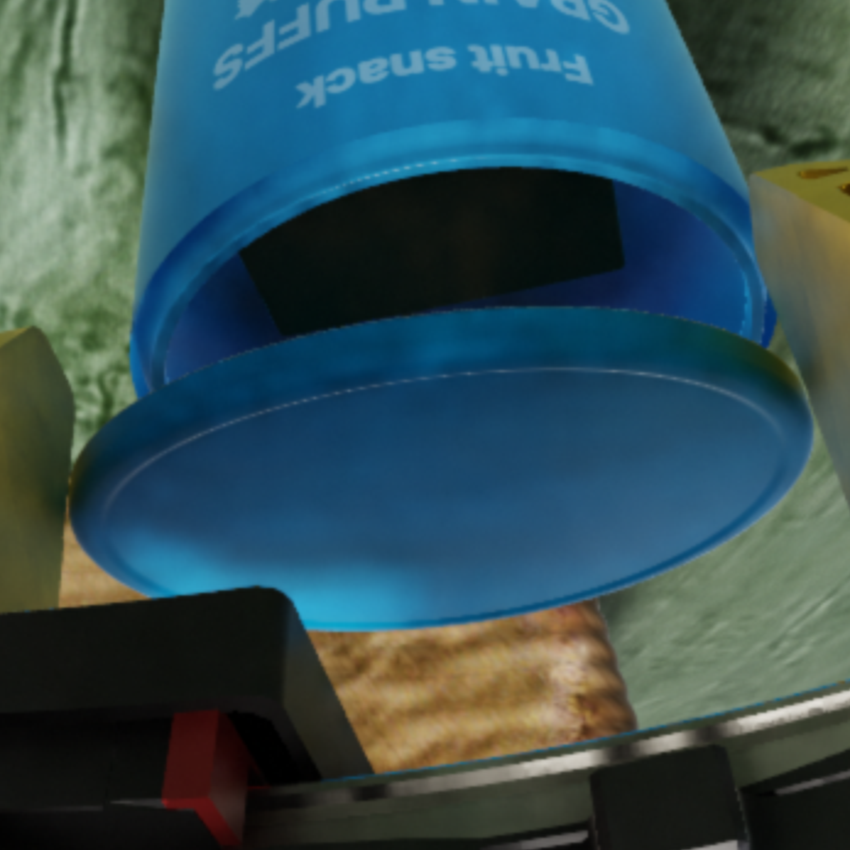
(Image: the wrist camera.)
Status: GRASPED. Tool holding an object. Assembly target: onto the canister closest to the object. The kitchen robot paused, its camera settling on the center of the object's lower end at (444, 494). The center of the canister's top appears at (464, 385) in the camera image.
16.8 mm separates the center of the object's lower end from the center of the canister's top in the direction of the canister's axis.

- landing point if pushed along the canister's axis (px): (431, 397)
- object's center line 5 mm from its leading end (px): (448, 528)
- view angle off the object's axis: 68°
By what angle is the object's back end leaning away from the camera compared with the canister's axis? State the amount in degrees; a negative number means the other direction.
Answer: +9
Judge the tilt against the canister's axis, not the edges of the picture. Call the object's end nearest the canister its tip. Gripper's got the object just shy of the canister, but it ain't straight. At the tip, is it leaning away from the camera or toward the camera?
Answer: Toward
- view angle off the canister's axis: 54°
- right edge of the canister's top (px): (765, 334)
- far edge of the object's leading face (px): (462, 597)
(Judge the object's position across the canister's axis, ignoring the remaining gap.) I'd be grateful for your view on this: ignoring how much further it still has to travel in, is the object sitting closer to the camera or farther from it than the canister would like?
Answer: farther
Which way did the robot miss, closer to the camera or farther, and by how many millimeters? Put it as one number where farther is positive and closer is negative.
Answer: +1.7 mm
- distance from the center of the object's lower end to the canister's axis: 5.3 mm
